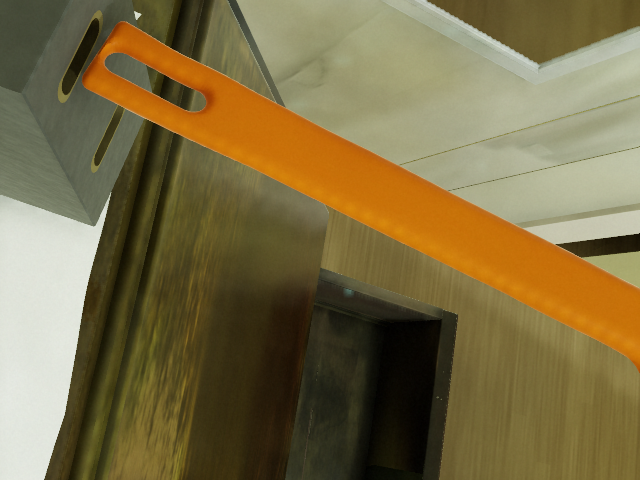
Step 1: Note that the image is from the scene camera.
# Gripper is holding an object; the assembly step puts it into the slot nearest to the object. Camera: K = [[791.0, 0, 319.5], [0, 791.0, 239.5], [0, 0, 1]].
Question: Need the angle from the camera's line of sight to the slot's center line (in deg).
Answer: 70°
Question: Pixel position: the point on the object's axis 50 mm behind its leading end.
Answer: (266, 138)
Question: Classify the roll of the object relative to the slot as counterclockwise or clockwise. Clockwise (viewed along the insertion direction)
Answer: Clockwise
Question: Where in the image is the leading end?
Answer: (98, 51)
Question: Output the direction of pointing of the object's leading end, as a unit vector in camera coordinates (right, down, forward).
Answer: [-0.89, -0.45, -0.12]
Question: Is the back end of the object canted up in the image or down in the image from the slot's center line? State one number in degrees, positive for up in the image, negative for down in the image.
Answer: -9
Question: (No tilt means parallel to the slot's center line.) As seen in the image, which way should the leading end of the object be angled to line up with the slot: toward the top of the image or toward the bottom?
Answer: bottom
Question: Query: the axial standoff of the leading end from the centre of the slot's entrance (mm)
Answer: 3.8 mm
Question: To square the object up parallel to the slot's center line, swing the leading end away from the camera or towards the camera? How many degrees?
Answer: Away, 7°
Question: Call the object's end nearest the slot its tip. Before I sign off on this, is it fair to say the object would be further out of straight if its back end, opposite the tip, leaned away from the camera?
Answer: Yes
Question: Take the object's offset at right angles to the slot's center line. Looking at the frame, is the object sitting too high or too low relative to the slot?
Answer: Too high
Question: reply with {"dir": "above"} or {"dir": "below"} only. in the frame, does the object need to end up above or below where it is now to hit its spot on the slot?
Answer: {"dir": "below"}
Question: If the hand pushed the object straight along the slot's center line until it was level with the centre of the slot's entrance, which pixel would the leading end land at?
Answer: (85, 47)
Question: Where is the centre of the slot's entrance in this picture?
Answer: (81, 56)
